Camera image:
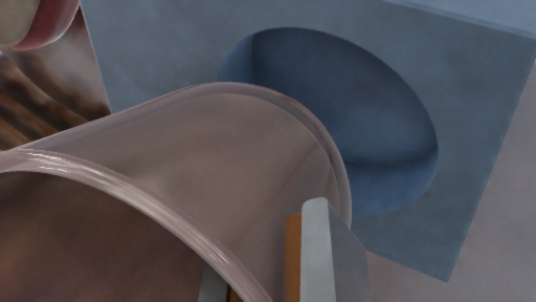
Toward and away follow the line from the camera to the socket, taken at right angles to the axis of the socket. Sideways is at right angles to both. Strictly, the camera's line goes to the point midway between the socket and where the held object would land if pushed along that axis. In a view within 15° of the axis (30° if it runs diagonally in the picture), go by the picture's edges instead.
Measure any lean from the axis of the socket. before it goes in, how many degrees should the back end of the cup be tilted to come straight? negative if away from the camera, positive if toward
-14°
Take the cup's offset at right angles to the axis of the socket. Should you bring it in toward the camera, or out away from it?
In toward the camera
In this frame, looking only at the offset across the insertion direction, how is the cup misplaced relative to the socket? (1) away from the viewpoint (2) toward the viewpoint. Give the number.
1
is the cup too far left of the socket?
yes
